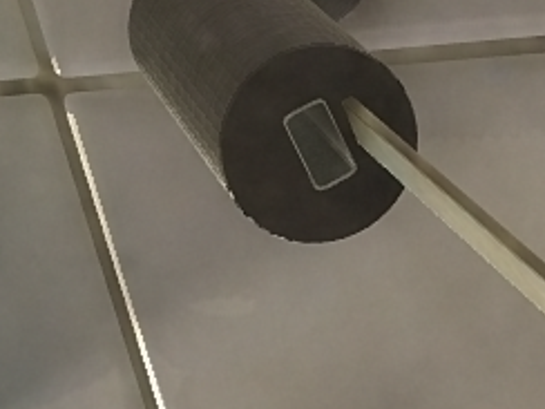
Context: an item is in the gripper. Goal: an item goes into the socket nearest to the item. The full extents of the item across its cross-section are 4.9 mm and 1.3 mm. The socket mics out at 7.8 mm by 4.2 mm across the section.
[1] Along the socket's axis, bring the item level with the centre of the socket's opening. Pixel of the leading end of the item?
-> (351,116)

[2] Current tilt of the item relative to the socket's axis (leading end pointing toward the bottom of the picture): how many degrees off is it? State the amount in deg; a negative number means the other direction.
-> -1.9

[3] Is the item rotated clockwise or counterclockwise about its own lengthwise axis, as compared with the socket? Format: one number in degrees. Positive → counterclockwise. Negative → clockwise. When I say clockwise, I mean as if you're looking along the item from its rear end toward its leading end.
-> -3.3

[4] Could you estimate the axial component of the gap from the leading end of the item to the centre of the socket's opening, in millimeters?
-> 1.7

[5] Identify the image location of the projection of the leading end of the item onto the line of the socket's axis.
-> (323,149)

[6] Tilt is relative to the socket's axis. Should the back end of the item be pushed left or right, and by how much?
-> Left, 3.6°

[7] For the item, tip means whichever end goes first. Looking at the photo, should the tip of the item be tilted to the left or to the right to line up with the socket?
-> To the right.

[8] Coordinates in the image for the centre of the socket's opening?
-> (320,144)

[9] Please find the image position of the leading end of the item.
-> (355,120)

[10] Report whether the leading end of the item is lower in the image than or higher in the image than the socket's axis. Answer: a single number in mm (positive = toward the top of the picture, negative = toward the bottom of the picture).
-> 2.7

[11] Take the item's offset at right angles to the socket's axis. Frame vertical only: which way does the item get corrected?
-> Toward the bottom

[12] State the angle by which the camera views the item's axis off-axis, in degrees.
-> 22.5

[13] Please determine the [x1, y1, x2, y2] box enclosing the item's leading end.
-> [341, 95, 370, 145]

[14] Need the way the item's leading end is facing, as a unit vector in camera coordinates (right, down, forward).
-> [-0.29, -0.12, 0.95]

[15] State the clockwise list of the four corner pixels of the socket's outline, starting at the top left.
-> (284,120), (322,100), (355,169), (318,189)

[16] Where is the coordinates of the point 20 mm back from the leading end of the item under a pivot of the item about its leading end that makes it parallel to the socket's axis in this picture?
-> (406,170)
